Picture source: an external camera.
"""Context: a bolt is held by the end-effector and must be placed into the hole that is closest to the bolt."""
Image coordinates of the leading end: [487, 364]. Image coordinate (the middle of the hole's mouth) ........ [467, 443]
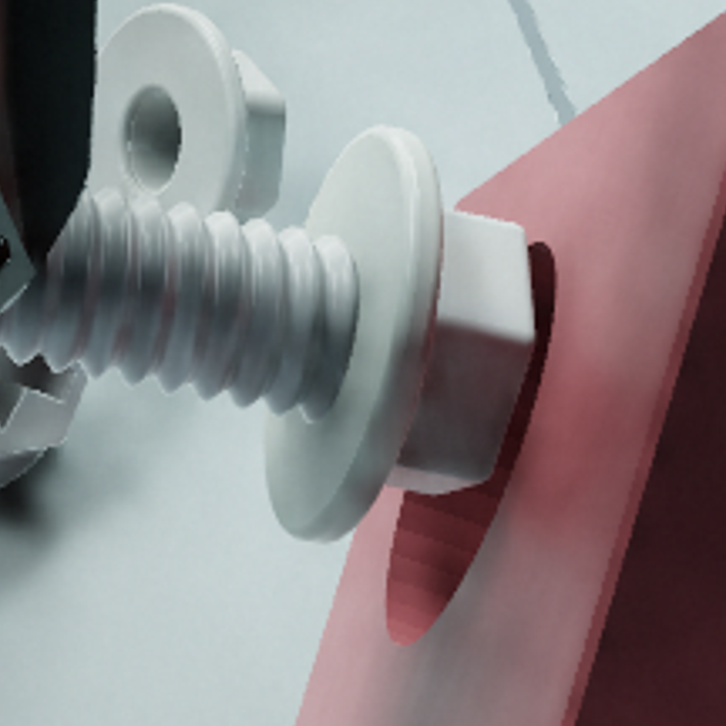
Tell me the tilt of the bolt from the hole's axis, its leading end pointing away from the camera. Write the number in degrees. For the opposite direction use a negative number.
7
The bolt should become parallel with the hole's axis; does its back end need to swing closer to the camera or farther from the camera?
farther
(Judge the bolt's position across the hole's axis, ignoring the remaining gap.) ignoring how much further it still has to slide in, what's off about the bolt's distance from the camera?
it's too close
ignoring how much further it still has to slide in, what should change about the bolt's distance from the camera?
make it farther
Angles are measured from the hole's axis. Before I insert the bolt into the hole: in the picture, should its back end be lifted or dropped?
Lifted
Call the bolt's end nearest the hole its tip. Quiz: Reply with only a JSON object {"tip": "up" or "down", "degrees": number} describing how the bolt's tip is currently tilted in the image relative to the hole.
{"tip": "up", "degrees": 8}
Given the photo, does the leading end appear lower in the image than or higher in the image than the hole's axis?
higher
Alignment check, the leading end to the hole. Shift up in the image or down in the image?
down
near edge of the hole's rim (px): [515, 463]
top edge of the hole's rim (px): [540, 241]
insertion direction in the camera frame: [0.93, 0.33, 0.17]
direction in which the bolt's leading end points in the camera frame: [0.94, 0.18, 0.27]
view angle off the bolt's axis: 71°
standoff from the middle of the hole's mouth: 2.1 mm
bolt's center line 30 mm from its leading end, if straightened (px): [144, 240]
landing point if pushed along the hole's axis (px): [511, 373]
